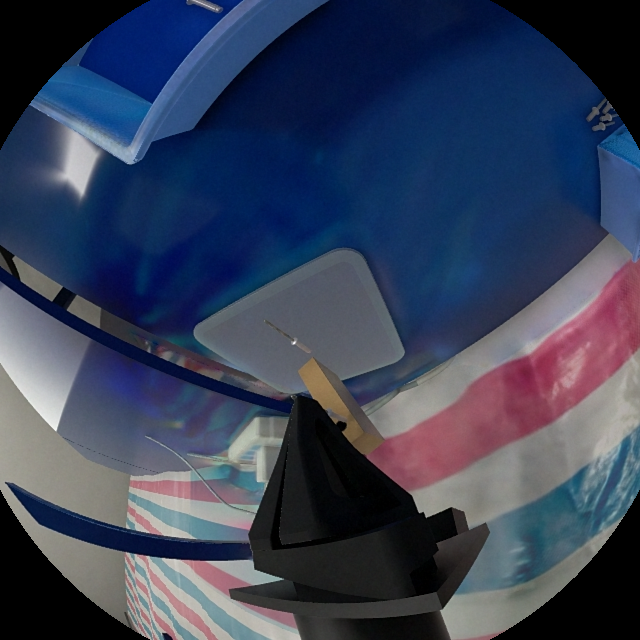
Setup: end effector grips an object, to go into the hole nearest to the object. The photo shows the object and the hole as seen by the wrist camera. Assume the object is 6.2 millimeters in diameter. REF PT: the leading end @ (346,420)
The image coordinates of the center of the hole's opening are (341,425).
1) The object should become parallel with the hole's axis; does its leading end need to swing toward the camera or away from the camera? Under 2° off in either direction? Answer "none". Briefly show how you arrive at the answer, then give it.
If it were straight, the object would be seen about 31° from end-on
It's seen about 43° from end-on
Its tail end leans 43 - 31 = 12° away from the camera, so its leading end points toward the camera
So: Away

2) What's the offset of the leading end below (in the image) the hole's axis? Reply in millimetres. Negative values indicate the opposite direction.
-4.5

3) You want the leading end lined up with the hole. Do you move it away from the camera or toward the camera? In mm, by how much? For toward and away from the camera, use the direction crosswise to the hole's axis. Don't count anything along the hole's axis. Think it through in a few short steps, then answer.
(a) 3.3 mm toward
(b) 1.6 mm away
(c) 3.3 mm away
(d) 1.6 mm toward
Leading end at (346,420), hole at (341,425)
Gap along the axis ≈ 2.0 mm
Pushed straight in, it lands at (347,421)
Its miss has a component of 4.3 px toward the camera
Scale that way ≈ 1.3 px/mm
Offset = 4.3 / 1.3 = 3.3 mm
So: c
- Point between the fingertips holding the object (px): (304,401)
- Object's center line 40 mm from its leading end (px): (300,400)
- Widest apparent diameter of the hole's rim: 11 px
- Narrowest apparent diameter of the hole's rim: 9 px
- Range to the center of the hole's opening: 16.8 cm
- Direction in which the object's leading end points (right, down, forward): [0.69, 0.52, 0.50]
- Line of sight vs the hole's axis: 32°
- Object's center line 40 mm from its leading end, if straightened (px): (310,403)
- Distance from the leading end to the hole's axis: 5.6 mm
